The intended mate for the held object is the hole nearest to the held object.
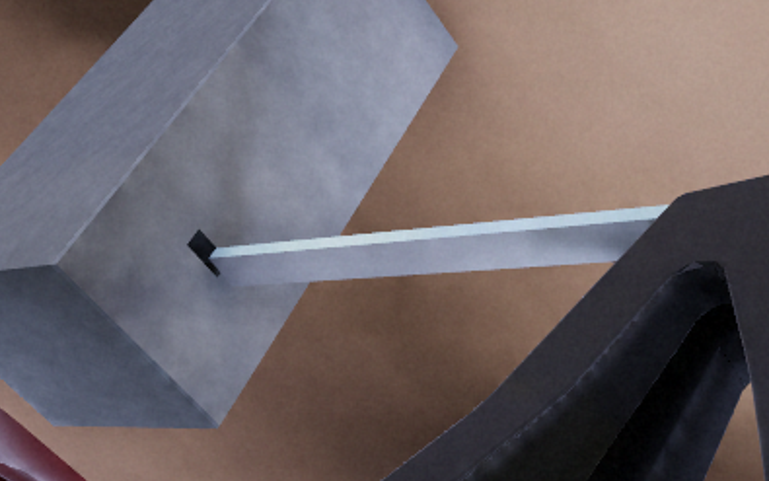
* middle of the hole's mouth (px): [208, 253]
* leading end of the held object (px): [224, 267]
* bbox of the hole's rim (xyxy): [186, 228, 228, 277]
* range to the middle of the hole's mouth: 19.2 cm
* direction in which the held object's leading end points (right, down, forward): [-0.79, 0.16, 0.59]
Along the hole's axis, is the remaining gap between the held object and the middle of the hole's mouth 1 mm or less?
yes
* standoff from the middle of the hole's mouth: 0.2 mm
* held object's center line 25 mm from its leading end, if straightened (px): [342, 256]
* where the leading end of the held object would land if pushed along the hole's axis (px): [223, 267]
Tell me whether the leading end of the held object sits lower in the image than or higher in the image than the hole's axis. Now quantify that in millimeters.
2.3 mm lower
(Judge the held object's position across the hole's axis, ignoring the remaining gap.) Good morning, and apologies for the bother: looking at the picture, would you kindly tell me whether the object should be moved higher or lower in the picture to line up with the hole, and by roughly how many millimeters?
Higher, by 2.3 mm
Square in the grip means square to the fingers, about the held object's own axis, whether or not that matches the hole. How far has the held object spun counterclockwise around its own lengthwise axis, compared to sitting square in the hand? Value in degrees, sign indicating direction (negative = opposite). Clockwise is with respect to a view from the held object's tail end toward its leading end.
-1
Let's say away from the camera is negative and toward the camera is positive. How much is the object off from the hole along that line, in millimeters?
-2.6 mm
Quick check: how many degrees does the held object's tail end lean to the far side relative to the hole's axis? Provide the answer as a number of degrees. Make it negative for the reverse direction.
-1
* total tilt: 1°
